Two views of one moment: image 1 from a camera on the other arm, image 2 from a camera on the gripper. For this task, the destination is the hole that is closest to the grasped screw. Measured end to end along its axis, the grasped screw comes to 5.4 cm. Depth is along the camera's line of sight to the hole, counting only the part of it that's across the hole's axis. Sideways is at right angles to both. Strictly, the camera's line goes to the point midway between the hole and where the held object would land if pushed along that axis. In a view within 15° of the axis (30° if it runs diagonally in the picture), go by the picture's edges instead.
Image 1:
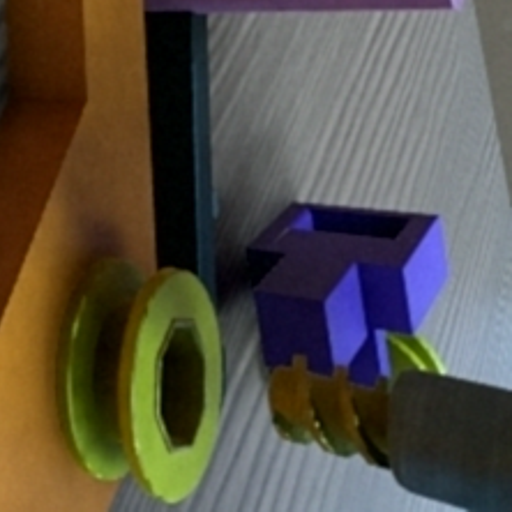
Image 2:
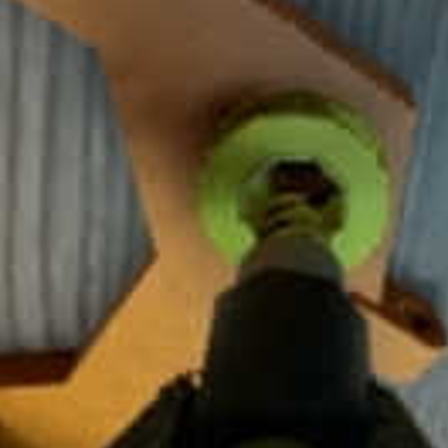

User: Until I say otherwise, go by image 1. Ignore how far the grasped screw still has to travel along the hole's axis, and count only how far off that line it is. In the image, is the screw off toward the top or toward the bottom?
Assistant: Top
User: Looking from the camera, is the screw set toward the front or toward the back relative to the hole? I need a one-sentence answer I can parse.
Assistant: It is set toward the back.
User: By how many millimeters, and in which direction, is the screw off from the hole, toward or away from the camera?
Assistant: 2 mm away from the camera
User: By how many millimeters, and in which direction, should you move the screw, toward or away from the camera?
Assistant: 2 mm toward the camera
